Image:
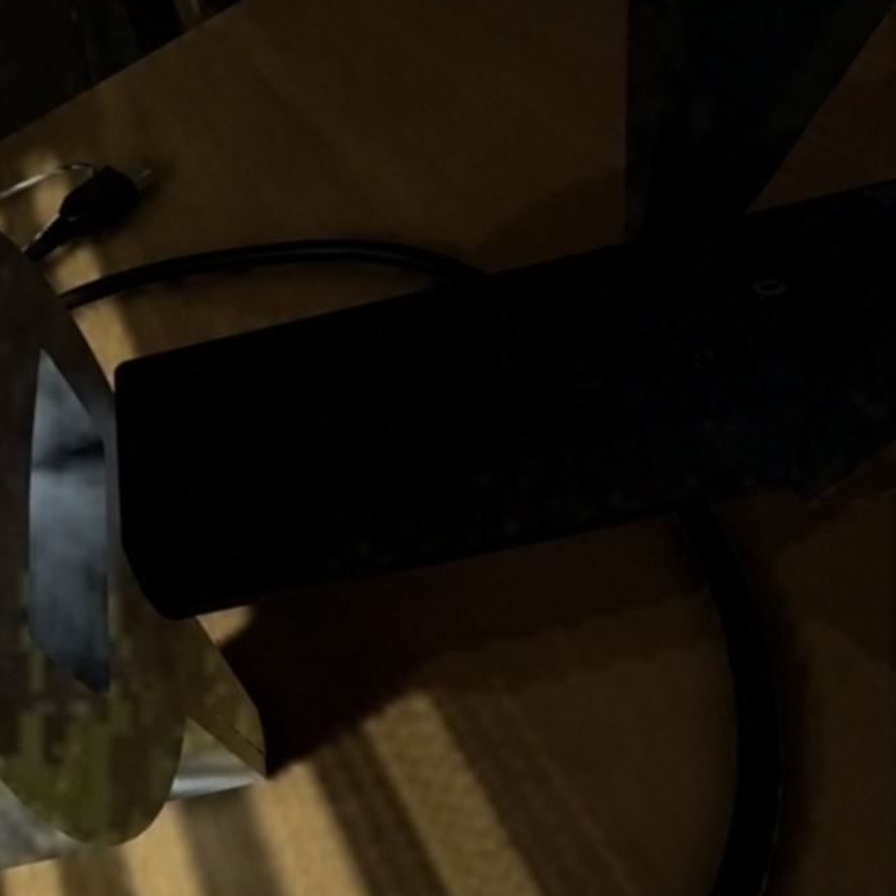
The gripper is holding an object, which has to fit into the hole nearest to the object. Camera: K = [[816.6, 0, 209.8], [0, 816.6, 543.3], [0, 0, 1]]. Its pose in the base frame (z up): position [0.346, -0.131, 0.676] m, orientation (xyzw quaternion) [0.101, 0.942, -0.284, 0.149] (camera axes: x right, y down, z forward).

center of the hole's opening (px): (72, 515)
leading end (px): (130, 486)
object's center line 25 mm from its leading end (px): (293, 449)
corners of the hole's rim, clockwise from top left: (37, 340), (104, 436), (110, 709), (23, 634)
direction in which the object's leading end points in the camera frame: [-0.97, 0.22, 0.06]
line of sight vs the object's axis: 82°
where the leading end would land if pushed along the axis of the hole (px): (108, 493)
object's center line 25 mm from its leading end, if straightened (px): (289, 435)
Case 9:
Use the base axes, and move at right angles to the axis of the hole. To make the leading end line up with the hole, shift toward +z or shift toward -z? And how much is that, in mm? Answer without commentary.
11.9 mm +z
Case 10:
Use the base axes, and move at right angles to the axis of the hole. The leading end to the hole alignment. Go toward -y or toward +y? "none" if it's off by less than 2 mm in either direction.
+y
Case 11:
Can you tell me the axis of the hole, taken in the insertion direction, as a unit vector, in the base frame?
[1.00, 0.00, 0.00]
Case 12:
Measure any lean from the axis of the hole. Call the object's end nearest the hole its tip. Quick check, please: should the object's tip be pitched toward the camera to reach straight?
No
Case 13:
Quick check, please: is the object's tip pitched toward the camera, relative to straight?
Yes
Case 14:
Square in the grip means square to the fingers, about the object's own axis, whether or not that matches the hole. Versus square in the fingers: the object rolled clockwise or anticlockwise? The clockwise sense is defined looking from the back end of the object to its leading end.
clockwise
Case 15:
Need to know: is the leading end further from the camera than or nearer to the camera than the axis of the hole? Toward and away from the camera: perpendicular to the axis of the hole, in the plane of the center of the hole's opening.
further
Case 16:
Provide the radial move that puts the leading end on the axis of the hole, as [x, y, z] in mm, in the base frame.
[0.0, 12.1, 11.9]
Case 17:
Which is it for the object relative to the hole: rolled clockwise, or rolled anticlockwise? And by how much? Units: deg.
9° clockwise
